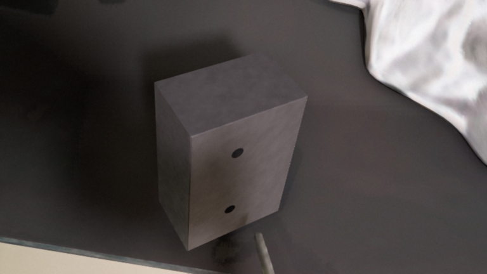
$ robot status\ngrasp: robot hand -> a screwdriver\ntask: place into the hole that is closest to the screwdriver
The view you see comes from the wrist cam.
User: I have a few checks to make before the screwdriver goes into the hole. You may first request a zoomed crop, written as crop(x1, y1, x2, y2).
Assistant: crop(190, 164, 300, 274)
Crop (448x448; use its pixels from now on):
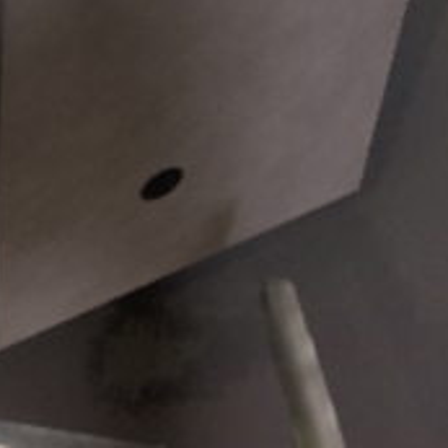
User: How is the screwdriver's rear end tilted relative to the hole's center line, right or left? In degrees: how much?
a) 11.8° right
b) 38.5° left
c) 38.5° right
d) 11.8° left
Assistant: d
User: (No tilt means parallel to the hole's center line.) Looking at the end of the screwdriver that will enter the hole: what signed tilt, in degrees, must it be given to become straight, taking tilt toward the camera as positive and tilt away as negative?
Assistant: 24.0°
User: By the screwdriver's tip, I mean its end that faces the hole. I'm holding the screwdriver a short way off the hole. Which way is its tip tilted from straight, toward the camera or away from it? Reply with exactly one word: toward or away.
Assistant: away
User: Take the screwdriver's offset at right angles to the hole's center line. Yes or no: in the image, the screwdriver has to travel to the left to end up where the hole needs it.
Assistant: Yes
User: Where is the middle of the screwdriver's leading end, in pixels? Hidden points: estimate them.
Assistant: x=273, y=287
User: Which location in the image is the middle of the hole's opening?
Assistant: x=161, y=184
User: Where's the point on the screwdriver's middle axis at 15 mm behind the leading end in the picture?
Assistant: x=302, y=382
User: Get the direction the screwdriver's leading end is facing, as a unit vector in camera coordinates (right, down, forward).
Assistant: [-0.18, -0.51, 0.84]
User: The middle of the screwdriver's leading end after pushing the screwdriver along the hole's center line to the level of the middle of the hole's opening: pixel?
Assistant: x=192, y=166
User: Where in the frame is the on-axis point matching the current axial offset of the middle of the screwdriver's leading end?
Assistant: x=241, y=305
